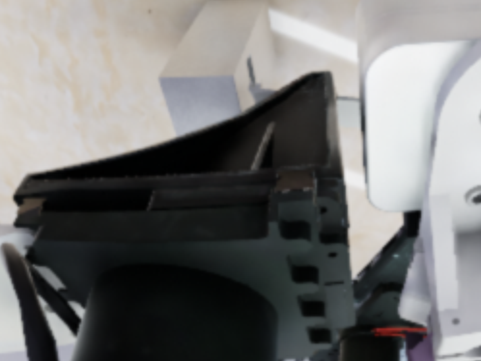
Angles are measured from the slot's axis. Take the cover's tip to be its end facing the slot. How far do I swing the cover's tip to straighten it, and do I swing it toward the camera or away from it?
11.4°, toward the camera
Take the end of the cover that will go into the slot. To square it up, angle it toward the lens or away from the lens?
Toward the lens
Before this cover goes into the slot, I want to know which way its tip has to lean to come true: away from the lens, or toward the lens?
Toward the lens
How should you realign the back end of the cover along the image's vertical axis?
Tilt it up
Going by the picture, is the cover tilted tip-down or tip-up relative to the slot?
tip-up
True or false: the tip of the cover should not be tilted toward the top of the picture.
True
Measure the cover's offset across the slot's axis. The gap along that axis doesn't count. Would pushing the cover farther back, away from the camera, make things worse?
No
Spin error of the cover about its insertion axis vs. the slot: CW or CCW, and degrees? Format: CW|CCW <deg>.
CCW 23.1
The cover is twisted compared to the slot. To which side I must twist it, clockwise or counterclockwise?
Clockwise
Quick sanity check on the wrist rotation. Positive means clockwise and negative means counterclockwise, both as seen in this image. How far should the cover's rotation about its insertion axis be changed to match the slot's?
23.1°
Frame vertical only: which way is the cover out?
Toward the bottom
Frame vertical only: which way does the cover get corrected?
Toward the top
